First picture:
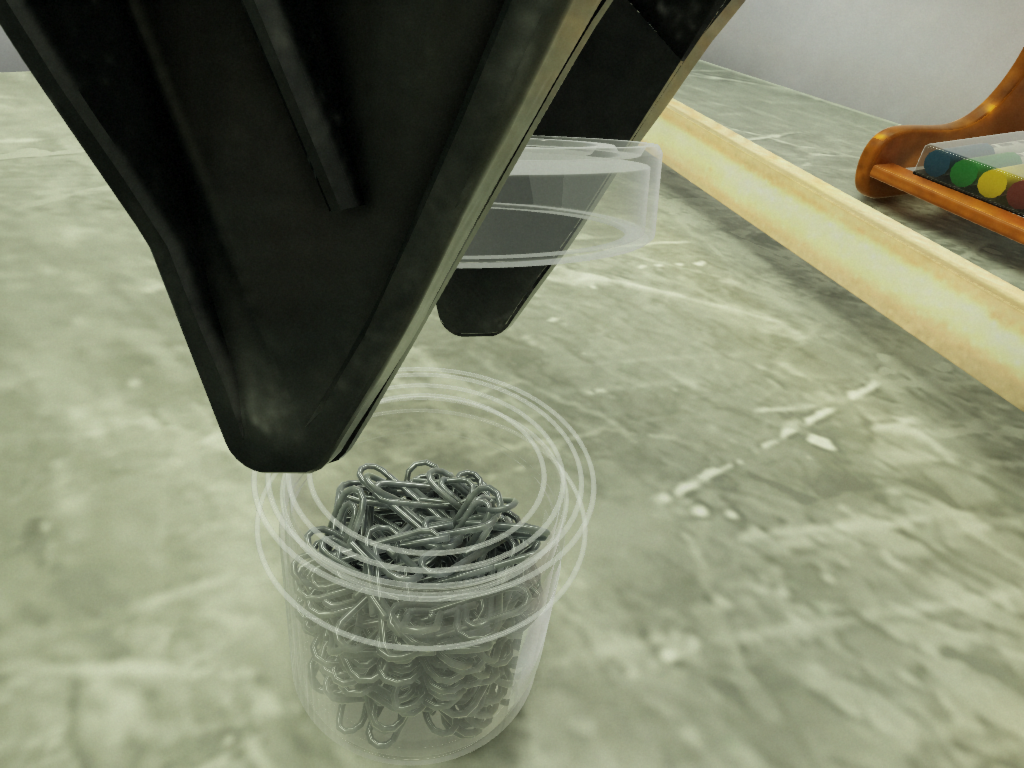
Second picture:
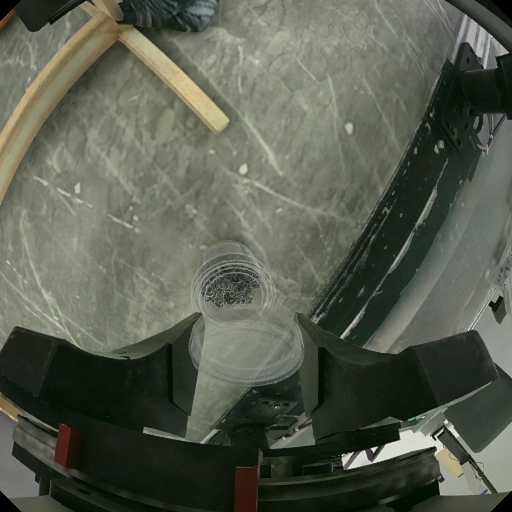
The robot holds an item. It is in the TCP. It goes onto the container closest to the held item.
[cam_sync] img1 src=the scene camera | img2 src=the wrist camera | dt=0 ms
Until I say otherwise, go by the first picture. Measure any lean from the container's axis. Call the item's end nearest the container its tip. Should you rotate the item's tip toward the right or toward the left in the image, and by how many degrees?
Toward the left, 4°

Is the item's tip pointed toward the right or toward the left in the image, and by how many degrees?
Toward the right, 4°

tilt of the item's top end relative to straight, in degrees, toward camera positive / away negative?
-15°
